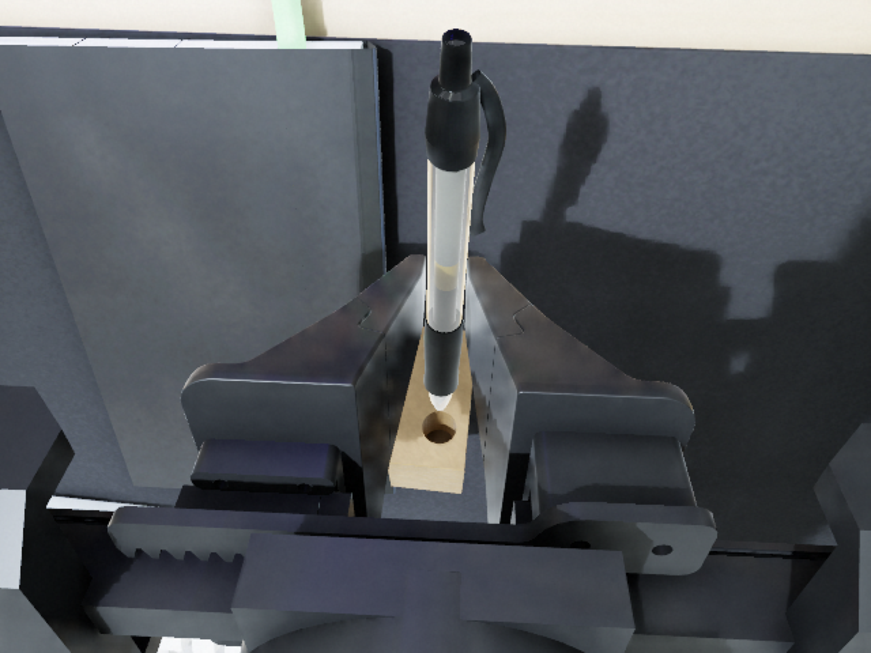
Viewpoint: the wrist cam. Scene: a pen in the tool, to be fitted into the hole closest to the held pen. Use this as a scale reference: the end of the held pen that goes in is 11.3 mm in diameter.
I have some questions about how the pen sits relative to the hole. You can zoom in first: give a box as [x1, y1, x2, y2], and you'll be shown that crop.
[360, 330, 500, 470]
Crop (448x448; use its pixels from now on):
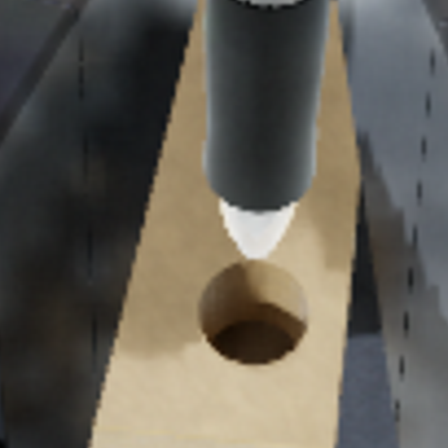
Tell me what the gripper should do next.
Tilt the pen's back end 5 degrees toward the viewer, pivoting on its leading end. Then slide it straight in.
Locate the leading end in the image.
[255, 243]
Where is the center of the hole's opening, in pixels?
[253, 312]
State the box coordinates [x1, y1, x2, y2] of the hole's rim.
[198, 260, 309, 365]
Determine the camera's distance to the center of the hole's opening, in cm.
25.9 cm
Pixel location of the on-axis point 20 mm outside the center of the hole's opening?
[255, 248]
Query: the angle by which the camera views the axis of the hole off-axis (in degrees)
20 degrees
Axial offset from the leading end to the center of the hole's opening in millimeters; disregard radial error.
21.2 mm
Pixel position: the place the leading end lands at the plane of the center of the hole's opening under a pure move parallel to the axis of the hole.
[254, 312]
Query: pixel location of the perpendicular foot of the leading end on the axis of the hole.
[255, 244]
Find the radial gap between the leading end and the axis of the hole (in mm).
0.1 mm
